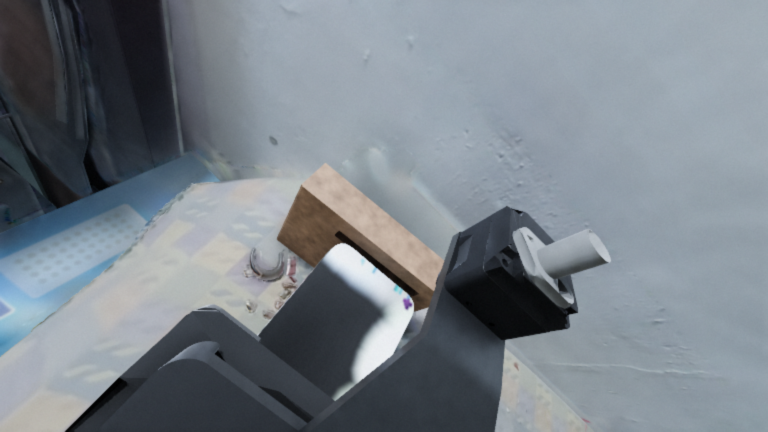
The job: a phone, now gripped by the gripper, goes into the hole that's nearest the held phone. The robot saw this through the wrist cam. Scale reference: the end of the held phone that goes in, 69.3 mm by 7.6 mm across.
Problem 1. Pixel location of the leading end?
(378, 271)
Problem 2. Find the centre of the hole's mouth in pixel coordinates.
(377, 264)
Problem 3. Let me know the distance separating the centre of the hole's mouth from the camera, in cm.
18.3 cm
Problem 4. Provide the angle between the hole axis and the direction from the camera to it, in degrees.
59.2°
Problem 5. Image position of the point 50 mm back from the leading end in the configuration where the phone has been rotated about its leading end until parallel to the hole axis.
(339, 341)
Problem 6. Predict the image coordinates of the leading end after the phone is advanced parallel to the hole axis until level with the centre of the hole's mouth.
(380, 268)
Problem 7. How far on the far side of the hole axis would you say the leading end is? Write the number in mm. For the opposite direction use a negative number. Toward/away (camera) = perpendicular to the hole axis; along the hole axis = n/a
1.7
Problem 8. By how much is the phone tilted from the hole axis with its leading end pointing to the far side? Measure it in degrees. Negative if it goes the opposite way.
-6.4
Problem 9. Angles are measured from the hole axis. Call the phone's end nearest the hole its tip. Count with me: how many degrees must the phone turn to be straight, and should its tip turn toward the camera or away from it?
6.4 degrees, away from the camera.
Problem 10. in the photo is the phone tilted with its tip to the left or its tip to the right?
right
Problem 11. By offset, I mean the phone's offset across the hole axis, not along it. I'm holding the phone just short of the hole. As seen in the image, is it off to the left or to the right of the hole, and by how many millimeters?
To the right, 3.1 mm
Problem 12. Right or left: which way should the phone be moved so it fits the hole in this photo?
left
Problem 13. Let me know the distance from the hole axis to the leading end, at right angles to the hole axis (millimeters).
3.6 mm
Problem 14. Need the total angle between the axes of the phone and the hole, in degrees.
7.4°
